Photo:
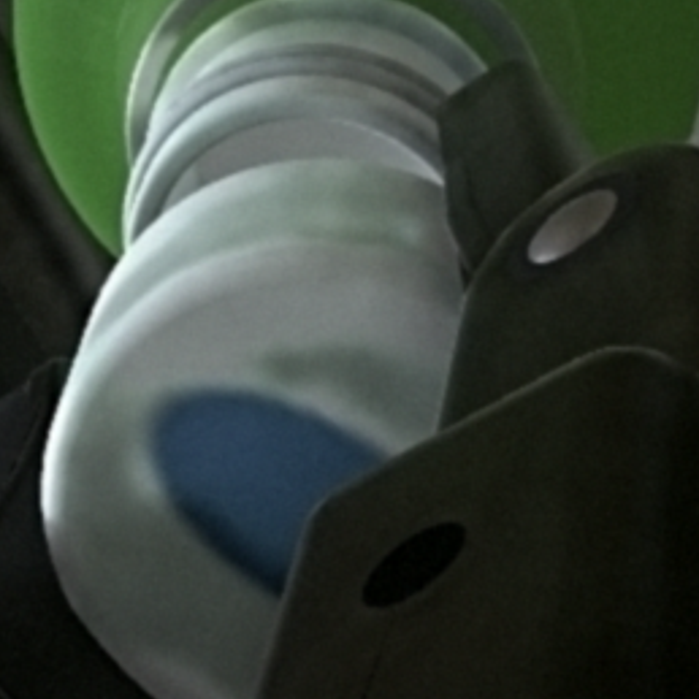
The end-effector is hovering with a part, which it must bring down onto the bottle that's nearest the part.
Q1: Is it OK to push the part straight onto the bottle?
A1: No. Swing the part's back end 5.7 degrees farther from the camera, pivoting on its leading end. Shift the part 2.4 mm left. Then guide it straight on.
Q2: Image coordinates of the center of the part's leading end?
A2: (328, 398)
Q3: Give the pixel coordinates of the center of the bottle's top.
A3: (312, 274)
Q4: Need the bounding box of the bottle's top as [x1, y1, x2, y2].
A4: [121, 92, 500, 439]
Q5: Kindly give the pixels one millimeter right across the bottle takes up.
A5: 14.7
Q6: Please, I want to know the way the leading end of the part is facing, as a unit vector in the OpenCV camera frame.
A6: [-0.01, -0.39, 0.92]
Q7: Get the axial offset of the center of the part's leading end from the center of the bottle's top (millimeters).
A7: 16.7 mm
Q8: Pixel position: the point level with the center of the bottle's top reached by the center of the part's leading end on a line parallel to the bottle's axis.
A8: (345, 285)
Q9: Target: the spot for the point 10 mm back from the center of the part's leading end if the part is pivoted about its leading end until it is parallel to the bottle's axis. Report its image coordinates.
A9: (316, 480)
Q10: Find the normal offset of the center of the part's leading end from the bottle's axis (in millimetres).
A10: 2.4 mm
